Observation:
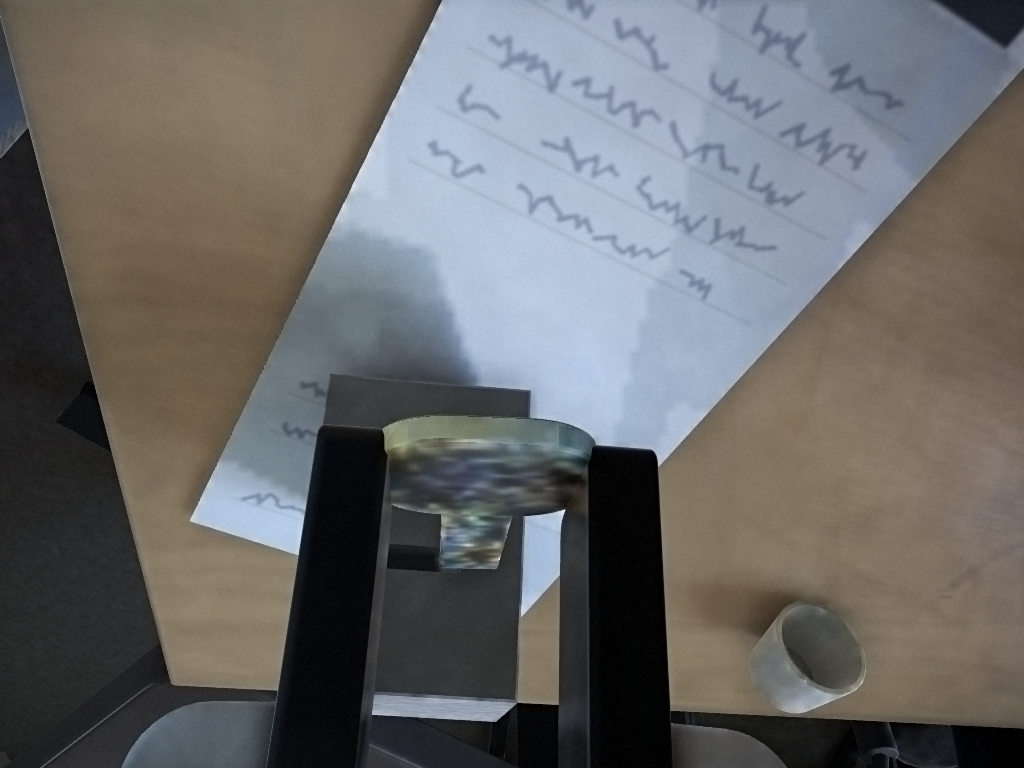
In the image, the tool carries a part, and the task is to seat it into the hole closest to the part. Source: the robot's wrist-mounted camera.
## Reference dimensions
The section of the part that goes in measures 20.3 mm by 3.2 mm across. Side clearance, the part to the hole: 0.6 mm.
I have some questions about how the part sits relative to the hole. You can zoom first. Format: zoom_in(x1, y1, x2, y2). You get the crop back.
zoom_in(260, 368, 660, 768)
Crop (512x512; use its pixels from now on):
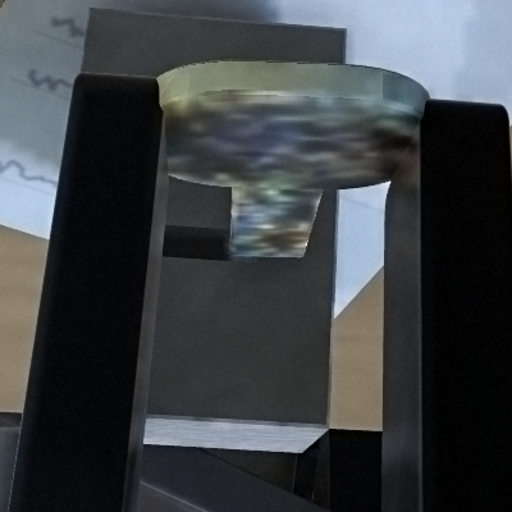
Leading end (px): (267, 243)
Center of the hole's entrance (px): (179, 241)
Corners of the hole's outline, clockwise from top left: (102, 220), (259, 231), (257, 263), (98, 252)
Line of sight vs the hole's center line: 13°
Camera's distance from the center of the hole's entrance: 16.8 cm
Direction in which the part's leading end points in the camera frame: [-0.09, 0.40, 0.91]
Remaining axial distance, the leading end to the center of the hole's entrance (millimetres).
Can't tell exactly when looking along the axis: about 14 to 32 mm. A look from the side would settle it.
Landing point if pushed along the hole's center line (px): (256, 288)
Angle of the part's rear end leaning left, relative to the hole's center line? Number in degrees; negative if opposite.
1
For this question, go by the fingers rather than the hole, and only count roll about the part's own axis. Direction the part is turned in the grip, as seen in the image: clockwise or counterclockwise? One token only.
counterclockwise
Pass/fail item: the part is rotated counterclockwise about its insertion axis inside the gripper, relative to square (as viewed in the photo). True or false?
True
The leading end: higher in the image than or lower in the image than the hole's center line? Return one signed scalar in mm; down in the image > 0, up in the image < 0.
6.2
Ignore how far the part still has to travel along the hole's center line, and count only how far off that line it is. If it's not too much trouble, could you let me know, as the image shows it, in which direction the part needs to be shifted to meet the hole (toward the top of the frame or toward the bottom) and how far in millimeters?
Toward the top of the frame, 6.2 mm
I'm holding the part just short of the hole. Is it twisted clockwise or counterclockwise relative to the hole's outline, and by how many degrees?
Counterclockwise, 2 degrees.
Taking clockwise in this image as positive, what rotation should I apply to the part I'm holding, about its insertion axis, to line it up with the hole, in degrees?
+2°
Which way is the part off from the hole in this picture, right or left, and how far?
Right, 10.6 mm
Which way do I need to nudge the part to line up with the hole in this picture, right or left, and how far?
Left, 10.6 mm
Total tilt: 1°
